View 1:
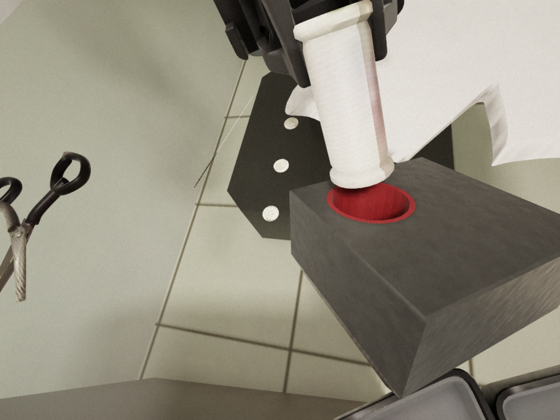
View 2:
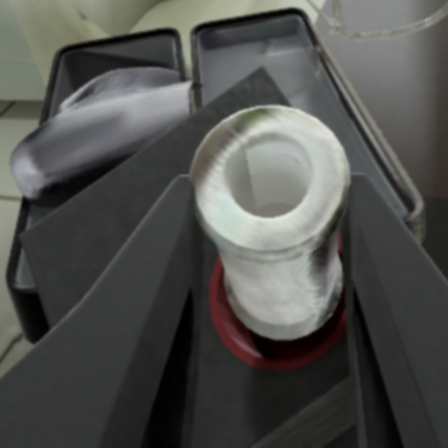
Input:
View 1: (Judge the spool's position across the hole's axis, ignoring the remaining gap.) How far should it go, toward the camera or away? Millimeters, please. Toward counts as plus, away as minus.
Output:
+0.8 mm
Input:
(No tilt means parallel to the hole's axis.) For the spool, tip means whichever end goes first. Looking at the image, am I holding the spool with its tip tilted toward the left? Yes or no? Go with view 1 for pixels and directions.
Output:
No
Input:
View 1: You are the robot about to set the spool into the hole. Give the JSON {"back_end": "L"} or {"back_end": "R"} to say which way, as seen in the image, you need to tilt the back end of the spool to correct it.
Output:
{"back_end": "R"}
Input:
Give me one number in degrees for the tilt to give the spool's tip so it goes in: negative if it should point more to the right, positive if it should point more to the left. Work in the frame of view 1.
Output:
+15°
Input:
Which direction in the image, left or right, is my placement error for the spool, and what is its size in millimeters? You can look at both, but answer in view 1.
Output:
Left, 3.7 mm
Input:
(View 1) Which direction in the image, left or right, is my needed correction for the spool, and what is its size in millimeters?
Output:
Right, 3.7 mm
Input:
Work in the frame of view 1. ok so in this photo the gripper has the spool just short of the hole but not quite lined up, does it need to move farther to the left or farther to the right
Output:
farther to the right
